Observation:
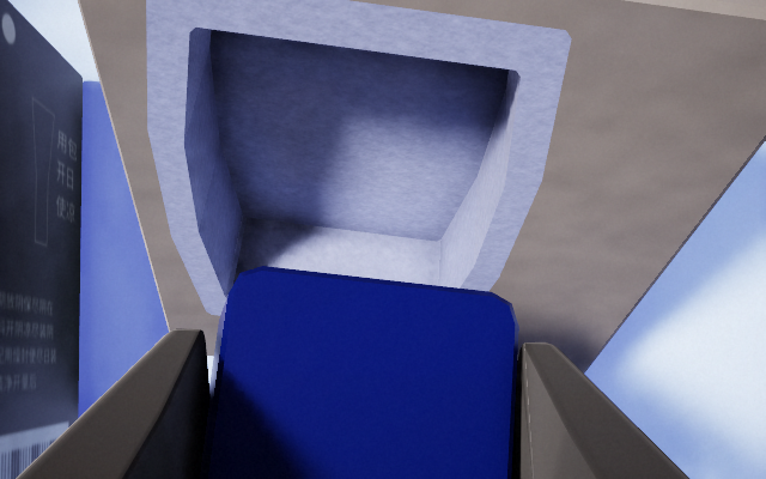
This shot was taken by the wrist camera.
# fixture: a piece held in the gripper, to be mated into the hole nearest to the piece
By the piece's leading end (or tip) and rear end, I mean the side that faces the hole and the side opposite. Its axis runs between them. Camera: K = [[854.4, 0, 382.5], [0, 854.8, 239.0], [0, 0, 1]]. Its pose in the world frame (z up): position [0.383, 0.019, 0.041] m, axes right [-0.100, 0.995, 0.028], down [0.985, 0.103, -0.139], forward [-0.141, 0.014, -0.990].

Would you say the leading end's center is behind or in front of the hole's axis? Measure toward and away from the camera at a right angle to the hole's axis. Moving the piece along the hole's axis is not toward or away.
Behind
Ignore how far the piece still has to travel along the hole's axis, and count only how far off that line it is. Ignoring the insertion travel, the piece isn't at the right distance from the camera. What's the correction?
Bring it closer to the camera.
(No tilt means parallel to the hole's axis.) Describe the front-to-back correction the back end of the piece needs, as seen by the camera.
Leaning toward the camera
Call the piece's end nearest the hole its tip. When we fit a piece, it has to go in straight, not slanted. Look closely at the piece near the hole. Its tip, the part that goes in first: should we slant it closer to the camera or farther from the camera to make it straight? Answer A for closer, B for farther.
B
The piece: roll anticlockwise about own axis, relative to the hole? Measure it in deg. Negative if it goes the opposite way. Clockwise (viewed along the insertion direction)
-2
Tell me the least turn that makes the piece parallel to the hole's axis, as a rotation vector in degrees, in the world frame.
[0, -16, -1]
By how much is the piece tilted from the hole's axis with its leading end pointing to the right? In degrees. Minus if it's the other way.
-1
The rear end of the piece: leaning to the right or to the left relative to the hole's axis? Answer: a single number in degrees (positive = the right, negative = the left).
1
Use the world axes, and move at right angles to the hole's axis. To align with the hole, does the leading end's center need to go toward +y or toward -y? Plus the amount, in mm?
3.4 mm -y
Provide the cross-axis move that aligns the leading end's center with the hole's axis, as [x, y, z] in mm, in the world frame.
[-3.6, -3.4, 8.3]
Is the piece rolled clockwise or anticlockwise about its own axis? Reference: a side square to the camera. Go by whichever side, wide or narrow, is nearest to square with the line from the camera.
Clockwise
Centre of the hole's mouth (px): [340, 210]
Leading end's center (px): [357, 320]
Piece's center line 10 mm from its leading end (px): [349, 404]
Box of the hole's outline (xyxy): [163, 22, 547, 327]
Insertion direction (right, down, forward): [0.09, -0.85, 0.52]
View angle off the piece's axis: 81°
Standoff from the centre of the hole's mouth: 9.4 mm
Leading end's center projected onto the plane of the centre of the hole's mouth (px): [365, 253]
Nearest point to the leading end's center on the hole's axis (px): [331, 281]
